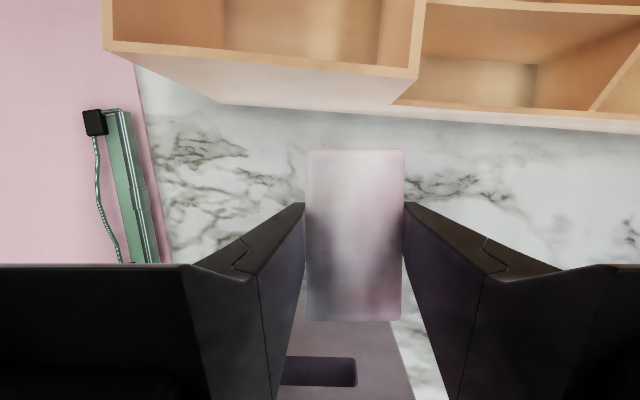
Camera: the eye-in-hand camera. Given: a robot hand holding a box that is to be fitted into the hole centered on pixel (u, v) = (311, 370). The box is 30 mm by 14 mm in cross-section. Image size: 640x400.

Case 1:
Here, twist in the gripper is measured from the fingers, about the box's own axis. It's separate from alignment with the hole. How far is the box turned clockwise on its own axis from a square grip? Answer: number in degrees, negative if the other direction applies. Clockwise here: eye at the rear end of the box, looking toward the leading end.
-3
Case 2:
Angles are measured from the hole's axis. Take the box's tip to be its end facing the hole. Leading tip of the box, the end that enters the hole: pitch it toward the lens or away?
Away
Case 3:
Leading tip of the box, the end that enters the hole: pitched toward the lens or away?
Toward the lens
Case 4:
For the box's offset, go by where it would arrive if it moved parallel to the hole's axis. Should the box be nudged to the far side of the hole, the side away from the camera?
Yes
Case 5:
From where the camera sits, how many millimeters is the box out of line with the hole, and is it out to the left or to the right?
13.8 mm, to the right
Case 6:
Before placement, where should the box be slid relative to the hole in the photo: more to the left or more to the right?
It should be slid more to the left.
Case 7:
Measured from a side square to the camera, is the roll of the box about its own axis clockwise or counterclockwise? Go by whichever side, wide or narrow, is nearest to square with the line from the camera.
Counterclockwise
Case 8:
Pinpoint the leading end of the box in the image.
[352, 313]
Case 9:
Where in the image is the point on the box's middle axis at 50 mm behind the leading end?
[353, 161]
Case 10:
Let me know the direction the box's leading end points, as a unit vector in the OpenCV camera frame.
[0.00, 0.99, 0.10]
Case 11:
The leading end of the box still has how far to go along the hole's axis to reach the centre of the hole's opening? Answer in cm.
2.44 cm
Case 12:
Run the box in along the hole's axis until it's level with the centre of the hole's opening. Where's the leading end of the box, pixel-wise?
[350, 381]
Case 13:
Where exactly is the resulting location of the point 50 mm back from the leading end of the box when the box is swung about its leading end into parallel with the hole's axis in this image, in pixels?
[354, 161]
